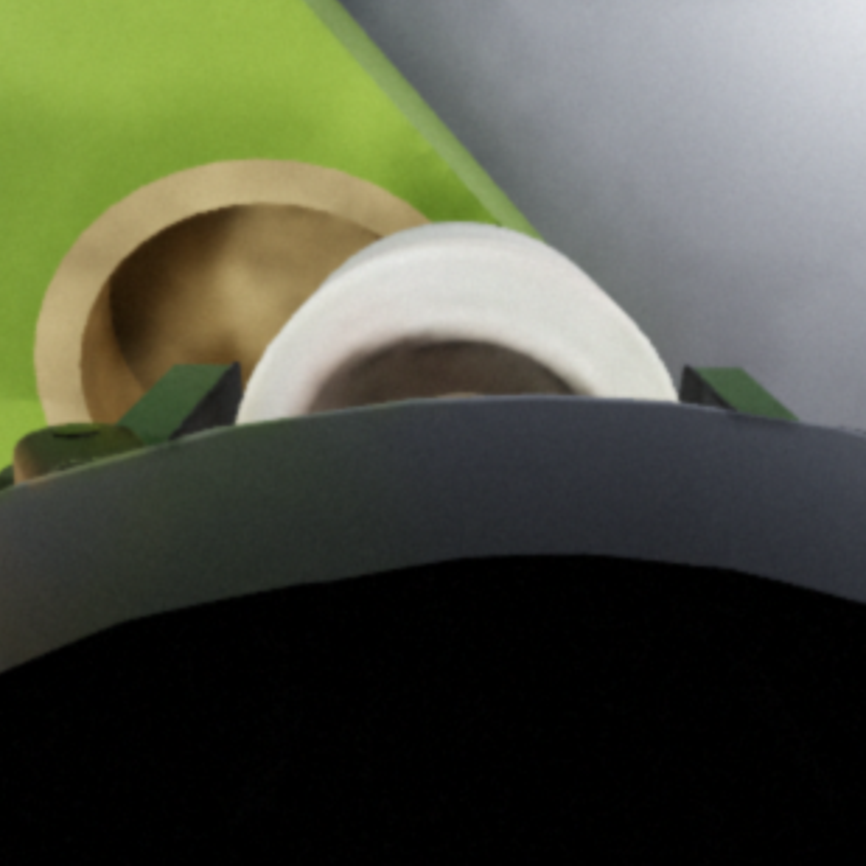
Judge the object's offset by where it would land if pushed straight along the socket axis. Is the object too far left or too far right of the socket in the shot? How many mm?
Right, 29.9 mm
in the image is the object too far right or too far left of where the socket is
too far right
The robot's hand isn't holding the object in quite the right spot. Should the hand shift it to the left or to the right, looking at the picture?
It should shift it to the left.
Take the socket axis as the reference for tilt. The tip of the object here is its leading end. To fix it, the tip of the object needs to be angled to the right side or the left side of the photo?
It needs to be angled to the left side.
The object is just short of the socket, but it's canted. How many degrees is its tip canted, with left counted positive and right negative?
-5°
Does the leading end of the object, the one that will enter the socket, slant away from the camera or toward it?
away
